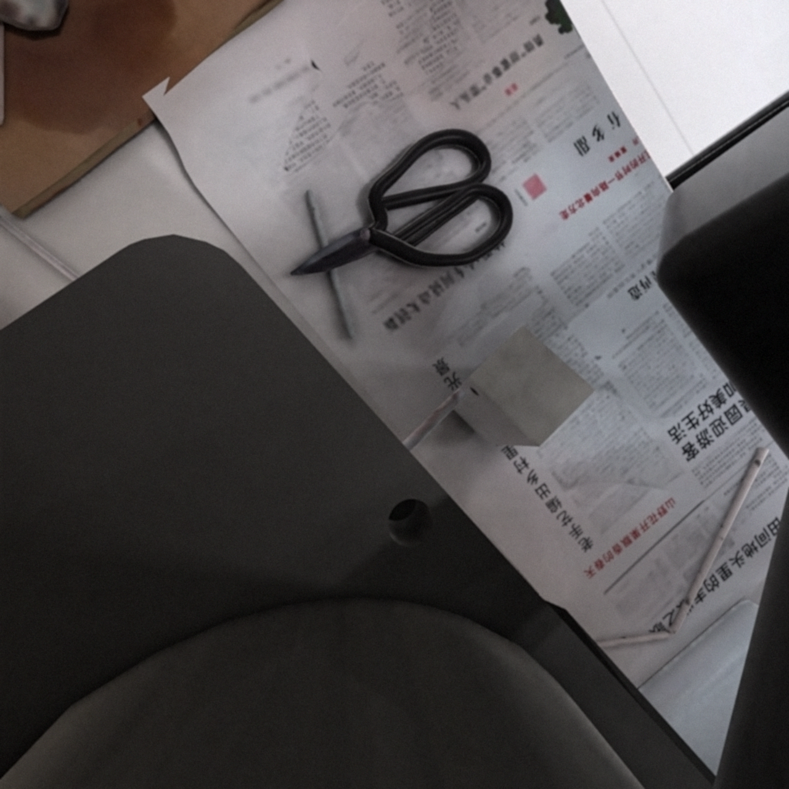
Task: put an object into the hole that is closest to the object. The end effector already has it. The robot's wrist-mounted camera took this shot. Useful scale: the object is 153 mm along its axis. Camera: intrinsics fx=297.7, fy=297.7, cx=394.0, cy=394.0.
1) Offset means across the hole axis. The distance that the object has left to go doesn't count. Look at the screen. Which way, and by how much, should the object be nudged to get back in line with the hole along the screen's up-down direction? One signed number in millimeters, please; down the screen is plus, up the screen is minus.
+3.4 mm
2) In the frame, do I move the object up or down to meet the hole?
down
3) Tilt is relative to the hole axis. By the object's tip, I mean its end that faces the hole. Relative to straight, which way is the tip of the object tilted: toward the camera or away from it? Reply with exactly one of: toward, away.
away
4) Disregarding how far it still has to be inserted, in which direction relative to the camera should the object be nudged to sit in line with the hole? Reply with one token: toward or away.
away
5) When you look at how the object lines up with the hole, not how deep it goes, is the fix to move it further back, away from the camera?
Yes
